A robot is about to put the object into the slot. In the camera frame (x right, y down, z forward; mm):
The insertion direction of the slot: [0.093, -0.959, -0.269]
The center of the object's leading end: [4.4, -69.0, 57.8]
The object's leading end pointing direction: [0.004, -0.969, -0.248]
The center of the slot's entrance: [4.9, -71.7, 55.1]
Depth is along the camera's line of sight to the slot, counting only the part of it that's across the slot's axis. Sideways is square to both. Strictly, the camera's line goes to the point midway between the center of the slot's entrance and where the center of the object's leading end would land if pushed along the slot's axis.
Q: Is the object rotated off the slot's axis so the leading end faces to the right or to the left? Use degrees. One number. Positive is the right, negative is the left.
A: -5.1
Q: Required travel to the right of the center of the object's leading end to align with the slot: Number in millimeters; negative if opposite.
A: 0.3
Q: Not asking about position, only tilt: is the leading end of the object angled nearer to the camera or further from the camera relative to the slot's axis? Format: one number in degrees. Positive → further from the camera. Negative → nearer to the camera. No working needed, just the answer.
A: 1.3
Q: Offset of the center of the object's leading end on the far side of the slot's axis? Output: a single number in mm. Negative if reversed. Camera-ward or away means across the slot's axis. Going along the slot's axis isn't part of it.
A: 1.9
